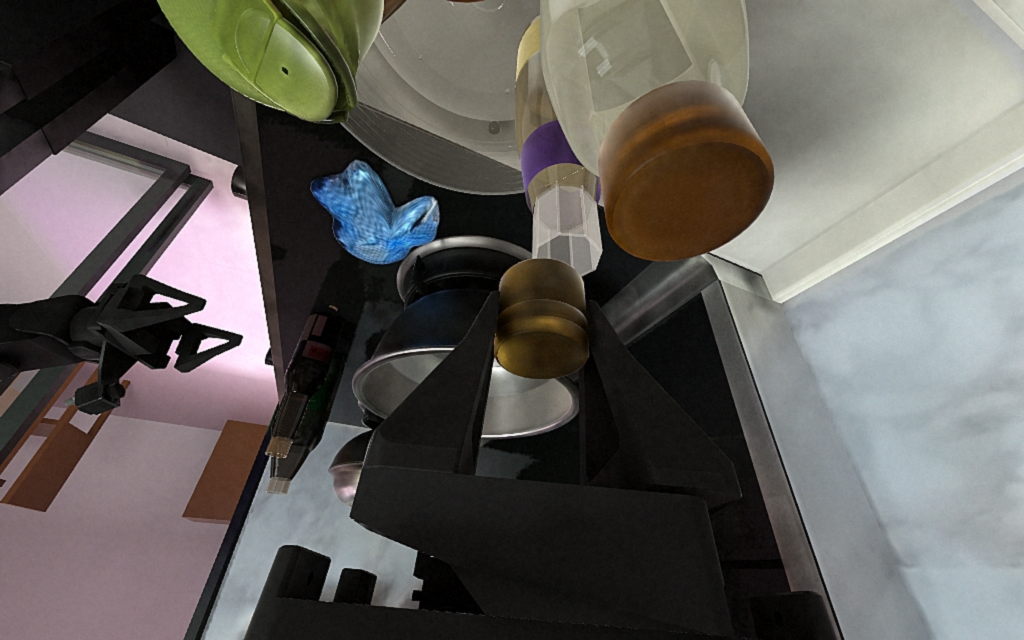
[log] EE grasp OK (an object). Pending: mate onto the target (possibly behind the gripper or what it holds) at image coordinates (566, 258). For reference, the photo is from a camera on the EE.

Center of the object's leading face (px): (541,287)
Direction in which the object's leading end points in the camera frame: [0.05, -0.79, 0.61]
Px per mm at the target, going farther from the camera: 1.7
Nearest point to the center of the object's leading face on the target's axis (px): (567,277)
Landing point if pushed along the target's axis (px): (541,269)

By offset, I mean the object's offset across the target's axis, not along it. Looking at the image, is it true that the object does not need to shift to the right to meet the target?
No

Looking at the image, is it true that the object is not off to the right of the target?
Yes

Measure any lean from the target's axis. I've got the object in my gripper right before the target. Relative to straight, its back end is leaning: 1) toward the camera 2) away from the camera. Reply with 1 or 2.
1

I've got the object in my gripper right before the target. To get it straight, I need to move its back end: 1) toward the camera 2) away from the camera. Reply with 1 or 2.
2

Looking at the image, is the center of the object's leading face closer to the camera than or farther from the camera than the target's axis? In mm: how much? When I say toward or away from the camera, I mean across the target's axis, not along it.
Farther, 5.8 mm

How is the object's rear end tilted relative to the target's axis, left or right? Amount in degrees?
0°
